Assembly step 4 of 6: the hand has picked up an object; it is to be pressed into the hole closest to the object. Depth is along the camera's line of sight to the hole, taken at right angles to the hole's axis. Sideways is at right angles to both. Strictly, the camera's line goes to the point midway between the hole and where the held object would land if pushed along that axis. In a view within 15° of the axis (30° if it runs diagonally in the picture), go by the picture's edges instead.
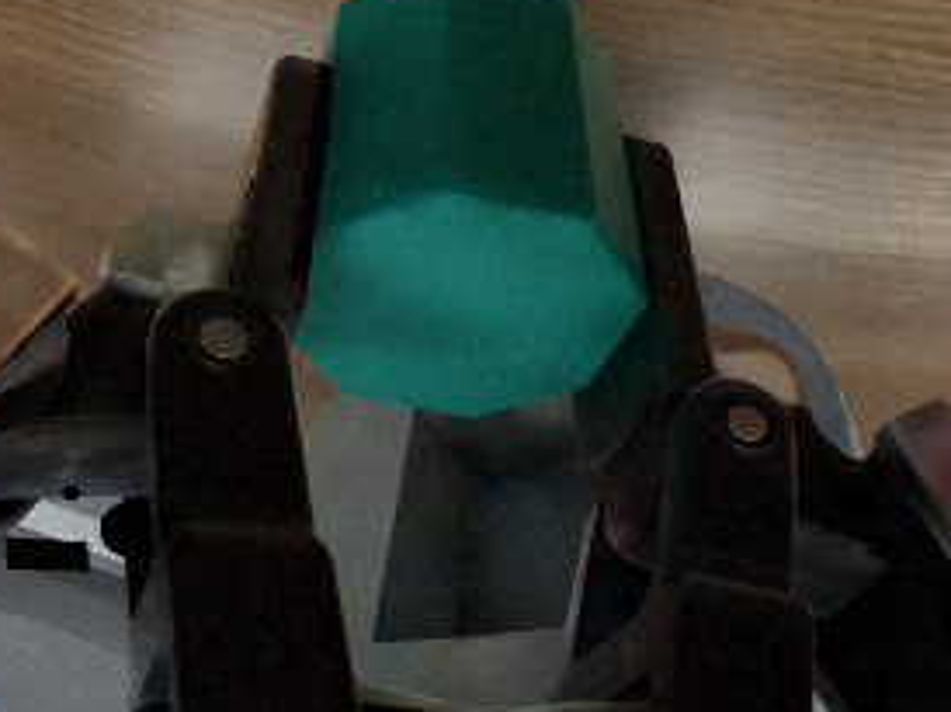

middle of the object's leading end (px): [525, 276]
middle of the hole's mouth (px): [524, 499]
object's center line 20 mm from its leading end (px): [455, 181]
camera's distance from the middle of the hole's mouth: 16.7 cm
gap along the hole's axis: 30.9 mm
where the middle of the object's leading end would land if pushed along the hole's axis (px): [609, 405]
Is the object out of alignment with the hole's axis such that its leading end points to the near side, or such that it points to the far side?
far side
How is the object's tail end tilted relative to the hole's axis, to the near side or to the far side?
near side
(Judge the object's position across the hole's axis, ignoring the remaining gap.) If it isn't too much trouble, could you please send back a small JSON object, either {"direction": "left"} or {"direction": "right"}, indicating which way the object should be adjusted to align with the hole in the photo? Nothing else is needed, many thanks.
{"direction": "left"}
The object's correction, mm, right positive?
-17.7 mm
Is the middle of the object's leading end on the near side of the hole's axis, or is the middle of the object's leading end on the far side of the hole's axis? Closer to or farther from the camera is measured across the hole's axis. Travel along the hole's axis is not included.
far side
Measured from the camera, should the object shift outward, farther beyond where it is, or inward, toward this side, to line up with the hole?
Inward
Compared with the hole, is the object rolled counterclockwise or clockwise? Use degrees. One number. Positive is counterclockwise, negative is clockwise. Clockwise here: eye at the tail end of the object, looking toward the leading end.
+5
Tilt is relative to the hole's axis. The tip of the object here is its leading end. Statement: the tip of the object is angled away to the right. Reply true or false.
true
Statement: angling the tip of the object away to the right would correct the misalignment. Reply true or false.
false
